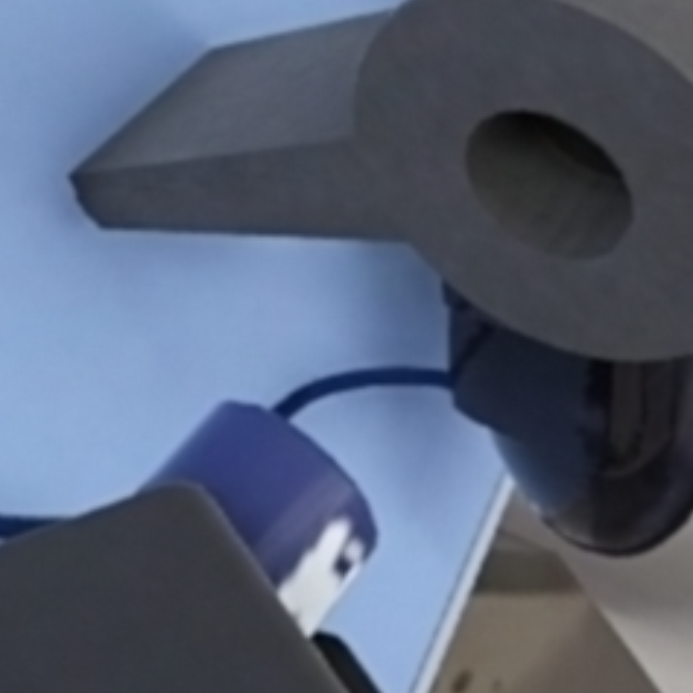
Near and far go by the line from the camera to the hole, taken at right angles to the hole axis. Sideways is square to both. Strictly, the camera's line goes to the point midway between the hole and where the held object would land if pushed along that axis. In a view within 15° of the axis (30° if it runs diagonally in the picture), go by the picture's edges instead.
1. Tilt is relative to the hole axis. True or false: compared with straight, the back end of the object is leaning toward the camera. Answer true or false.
false
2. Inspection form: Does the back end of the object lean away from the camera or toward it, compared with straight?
The back end leans 9° away from the camera.
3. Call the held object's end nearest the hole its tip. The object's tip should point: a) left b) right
a
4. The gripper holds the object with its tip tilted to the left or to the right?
The tip is tilted to the right.
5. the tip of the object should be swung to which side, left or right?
left
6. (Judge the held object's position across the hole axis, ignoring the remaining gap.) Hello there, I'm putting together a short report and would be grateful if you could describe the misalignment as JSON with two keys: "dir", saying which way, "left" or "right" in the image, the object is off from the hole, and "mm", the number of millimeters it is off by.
{"dir": "left", "mm": 2}
